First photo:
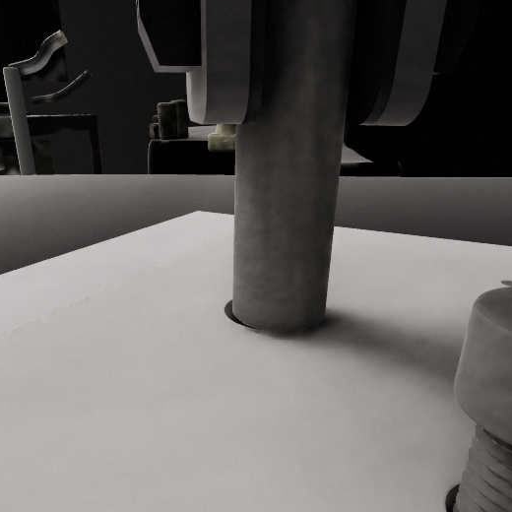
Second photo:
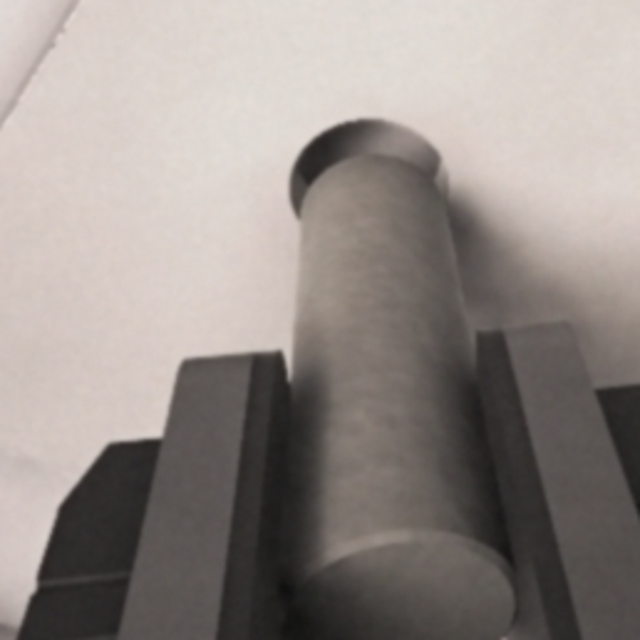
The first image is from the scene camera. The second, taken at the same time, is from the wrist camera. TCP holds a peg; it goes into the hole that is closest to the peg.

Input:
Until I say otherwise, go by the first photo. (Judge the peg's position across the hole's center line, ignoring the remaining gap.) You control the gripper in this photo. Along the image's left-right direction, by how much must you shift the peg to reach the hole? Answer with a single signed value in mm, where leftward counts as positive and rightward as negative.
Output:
+1.0 mm
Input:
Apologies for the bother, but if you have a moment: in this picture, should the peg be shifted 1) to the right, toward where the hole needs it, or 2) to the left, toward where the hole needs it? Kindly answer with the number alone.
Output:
2
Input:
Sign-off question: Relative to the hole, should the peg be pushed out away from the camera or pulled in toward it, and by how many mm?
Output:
Out away from the camera, 2.8 mm
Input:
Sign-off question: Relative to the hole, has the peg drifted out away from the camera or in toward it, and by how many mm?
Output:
In toward the camera, 2.8 mm
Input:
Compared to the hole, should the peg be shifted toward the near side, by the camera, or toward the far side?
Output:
Toward the far side, 2.8 mm.
